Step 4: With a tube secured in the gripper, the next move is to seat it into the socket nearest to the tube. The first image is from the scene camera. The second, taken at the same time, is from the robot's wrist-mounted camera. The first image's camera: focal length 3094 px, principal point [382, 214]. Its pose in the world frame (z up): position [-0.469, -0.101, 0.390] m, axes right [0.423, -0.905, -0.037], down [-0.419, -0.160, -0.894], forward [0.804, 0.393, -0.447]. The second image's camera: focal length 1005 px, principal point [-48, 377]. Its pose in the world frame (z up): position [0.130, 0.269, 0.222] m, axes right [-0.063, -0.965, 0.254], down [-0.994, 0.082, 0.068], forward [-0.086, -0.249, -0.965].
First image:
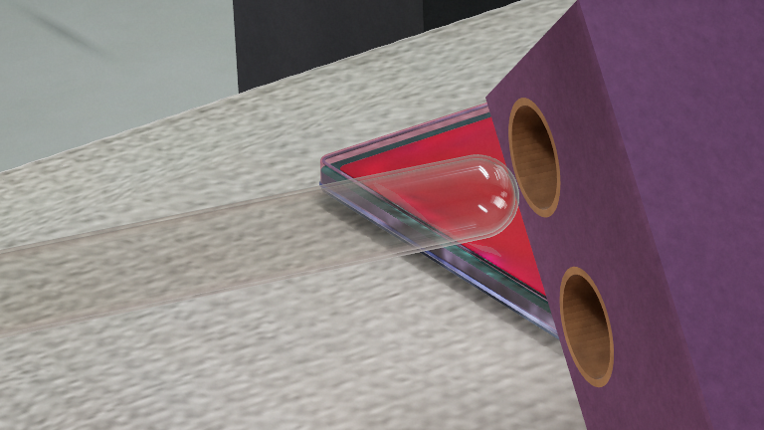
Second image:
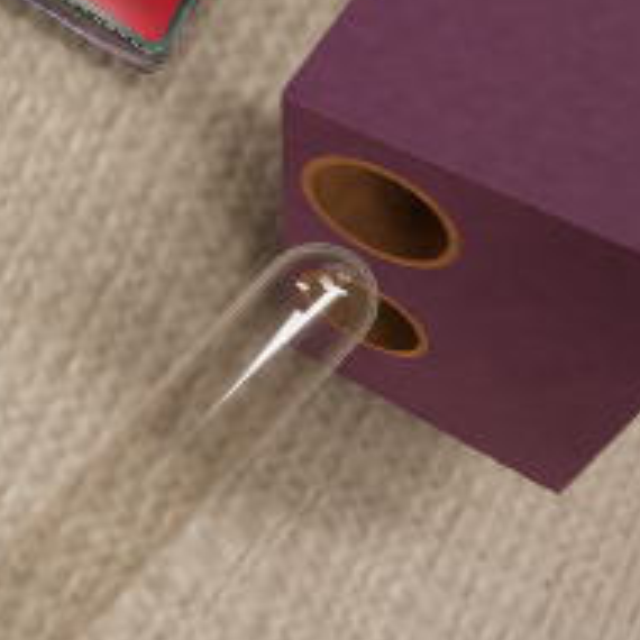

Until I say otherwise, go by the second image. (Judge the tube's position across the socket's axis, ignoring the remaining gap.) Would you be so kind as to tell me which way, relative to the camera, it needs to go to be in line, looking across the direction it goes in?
Toward the camera
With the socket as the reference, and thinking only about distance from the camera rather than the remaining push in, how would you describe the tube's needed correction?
Closer to the camera
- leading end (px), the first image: [517, 188]
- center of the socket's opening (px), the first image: [534, 157]
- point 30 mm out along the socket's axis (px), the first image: [417, 182]
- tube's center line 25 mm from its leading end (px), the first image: [415, 209]
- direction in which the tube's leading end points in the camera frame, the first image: [0.96, -0.20, 0.21]
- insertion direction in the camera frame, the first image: [0.92, -0.20, 0.33]
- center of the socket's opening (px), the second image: [377, 213]
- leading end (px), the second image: [353, 261]
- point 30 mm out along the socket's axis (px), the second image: [275, 353]
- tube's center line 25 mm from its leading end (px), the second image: [257, 363]
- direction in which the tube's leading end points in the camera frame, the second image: [0.70, -0.71, 0.09]
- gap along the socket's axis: 6.5 mm
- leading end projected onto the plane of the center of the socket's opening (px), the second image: [374, 232]
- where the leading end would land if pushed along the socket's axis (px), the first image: [542, 183]
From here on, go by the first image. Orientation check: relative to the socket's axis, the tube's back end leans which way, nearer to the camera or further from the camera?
further
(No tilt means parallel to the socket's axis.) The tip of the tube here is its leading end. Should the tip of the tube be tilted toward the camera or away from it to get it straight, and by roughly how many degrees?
Away from the camera, 7°
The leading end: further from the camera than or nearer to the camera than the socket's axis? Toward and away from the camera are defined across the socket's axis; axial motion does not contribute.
nearer
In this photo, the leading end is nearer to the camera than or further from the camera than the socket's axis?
nearer
